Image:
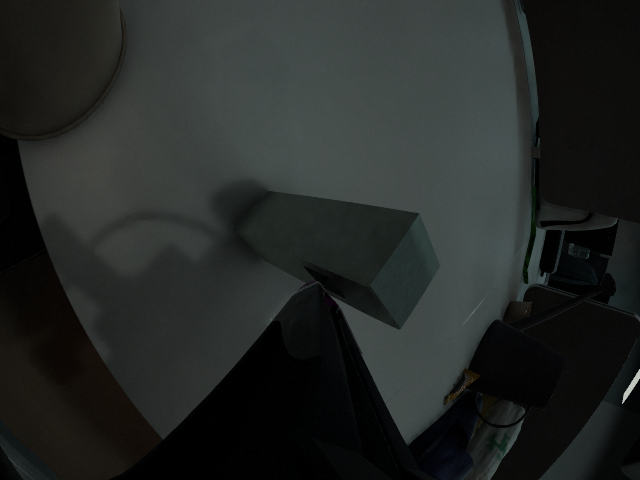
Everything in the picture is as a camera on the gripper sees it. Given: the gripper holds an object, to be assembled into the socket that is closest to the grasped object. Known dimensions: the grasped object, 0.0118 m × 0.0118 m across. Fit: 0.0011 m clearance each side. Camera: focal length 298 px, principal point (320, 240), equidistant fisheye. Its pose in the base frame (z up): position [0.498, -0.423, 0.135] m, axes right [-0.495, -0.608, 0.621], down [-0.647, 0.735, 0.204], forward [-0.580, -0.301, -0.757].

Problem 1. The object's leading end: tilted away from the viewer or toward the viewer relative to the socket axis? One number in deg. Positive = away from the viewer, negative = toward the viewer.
-11

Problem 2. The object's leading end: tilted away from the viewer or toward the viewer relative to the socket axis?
toward

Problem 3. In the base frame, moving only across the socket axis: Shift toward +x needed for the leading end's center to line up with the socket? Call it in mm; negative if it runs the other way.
2.0

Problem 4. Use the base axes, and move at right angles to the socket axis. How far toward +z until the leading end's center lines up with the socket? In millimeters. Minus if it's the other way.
-2.4

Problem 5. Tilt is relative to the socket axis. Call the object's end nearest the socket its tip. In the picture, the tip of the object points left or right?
right

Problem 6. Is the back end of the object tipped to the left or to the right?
left

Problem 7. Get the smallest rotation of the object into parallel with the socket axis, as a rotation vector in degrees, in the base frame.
[14, 0, -1]

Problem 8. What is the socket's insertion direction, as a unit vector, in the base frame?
[0.00, -1.00, 0.00]

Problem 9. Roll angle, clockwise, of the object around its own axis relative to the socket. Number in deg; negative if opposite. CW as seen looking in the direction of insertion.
-20

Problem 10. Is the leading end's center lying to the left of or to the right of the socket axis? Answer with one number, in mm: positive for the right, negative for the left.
3.1

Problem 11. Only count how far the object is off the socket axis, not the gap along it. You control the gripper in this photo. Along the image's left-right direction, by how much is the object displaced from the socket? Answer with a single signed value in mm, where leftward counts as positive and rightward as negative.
-3.1 mm

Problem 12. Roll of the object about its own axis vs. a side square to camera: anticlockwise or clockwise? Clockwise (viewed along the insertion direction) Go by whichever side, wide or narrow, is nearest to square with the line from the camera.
clockwise
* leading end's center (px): (327, 293)
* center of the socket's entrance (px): (324, 282)
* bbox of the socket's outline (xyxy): [301, 264, 347, 299]
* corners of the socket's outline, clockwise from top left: (301, 264), (327, 276), (347, 299), (321, 287)
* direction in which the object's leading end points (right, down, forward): [0.74, -0.67, 0.10]
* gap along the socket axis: 2.4 mm
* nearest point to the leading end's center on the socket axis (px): (320, 287)
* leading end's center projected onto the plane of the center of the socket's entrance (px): (331, 287)
